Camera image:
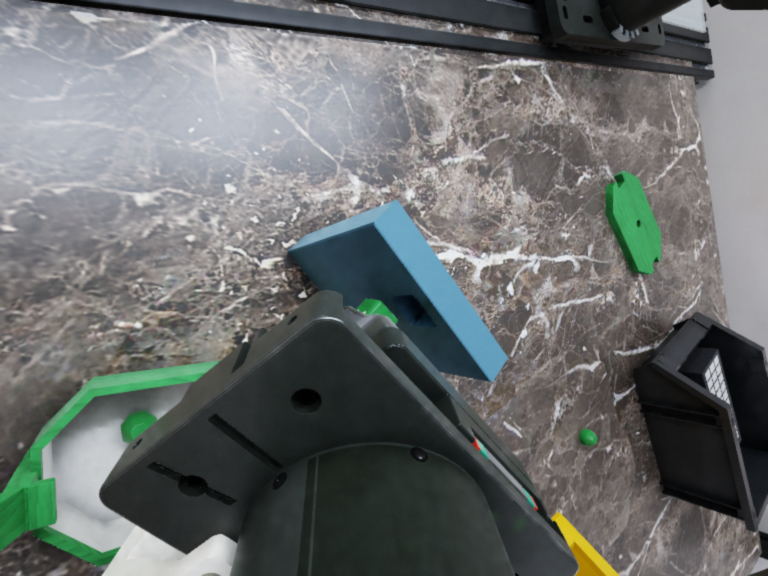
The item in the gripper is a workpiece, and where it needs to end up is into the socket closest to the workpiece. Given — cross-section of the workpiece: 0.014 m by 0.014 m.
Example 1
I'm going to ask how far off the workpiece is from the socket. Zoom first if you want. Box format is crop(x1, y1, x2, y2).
crop(310, 230, 440, 360)
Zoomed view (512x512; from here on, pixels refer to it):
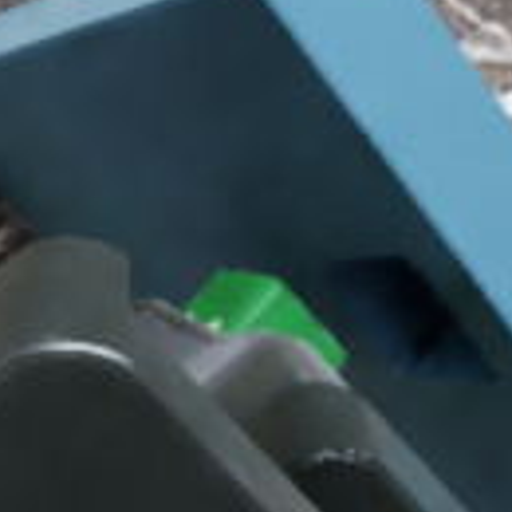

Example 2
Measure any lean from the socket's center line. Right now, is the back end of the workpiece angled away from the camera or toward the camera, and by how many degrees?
Away from the camera, 8 degrees

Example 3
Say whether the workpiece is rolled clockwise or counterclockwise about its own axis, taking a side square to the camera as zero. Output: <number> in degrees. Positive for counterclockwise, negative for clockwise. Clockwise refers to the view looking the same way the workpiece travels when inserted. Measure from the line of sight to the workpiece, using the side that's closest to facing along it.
-25

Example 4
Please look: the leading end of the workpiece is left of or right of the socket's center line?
left

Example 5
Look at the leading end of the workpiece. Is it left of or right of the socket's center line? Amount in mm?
left, 11 mm

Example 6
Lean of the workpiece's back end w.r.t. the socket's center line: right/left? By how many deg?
0°

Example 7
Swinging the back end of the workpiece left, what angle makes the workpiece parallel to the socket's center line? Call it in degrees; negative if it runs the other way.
0
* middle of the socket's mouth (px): (404, 320)
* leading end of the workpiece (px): (286, 309)
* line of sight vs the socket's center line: 64°
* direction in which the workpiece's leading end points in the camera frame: [0.63, -0.71, 0.30]

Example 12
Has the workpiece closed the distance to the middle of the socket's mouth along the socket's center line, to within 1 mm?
no
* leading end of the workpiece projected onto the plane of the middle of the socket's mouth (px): (324, 266)
